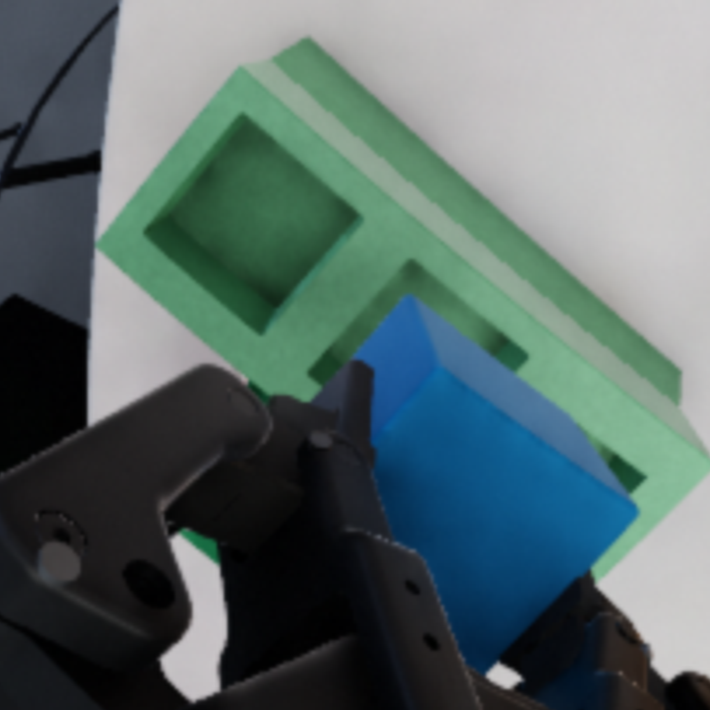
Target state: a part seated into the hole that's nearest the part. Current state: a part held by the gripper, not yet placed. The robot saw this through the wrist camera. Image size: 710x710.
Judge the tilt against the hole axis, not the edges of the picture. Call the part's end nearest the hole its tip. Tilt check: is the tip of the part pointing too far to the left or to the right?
left
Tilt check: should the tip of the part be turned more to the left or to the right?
right
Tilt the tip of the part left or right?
Right
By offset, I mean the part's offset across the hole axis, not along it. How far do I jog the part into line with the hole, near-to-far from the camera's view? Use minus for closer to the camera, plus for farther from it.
+14 mm
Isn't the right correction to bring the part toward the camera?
No
